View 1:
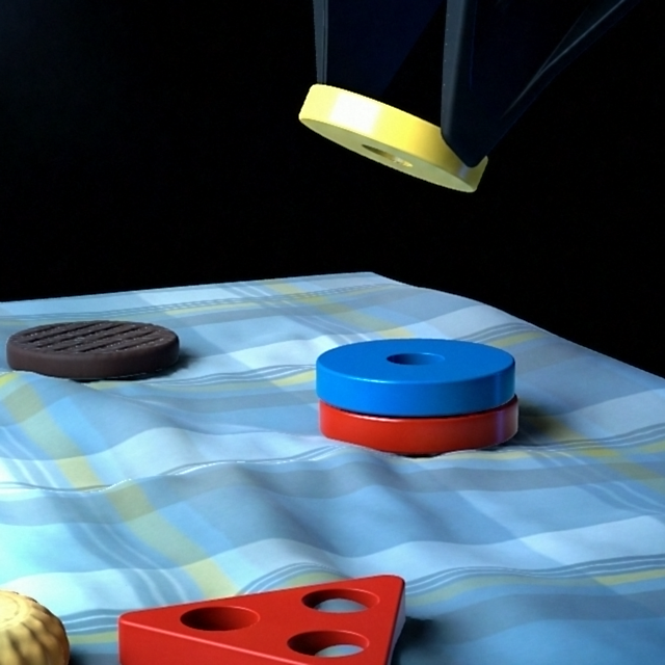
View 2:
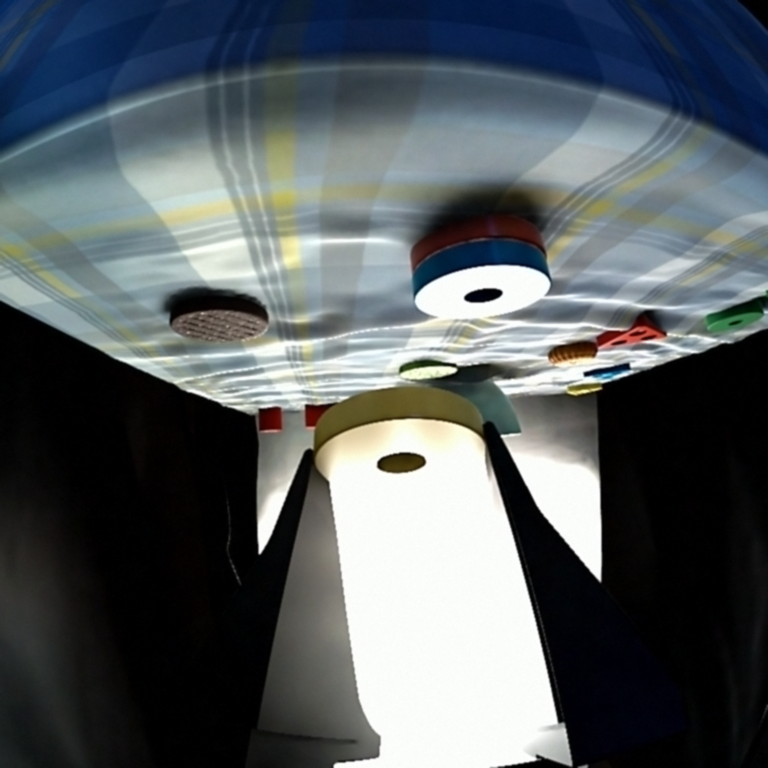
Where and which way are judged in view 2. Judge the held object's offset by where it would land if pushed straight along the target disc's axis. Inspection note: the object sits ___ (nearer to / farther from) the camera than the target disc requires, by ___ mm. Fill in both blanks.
Nearer to, 14.8 mm
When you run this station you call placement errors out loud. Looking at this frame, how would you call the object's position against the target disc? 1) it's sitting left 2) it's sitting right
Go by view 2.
1
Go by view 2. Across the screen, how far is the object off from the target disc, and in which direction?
29.0 mm to the left
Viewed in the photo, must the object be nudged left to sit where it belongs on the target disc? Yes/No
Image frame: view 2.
No
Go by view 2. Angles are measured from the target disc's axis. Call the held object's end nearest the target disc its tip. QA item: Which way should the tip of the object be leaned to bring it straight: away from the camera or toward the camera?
The tip should be leaned 26° toward the camera.
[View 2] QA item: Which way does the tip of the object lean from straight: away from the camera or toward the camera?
The tip leans 26° away from the camera.
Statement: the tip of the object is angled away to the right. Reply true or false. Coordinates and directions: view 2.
false
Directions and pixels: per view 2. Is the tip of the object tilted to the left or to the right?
The tip is tilted to the left.
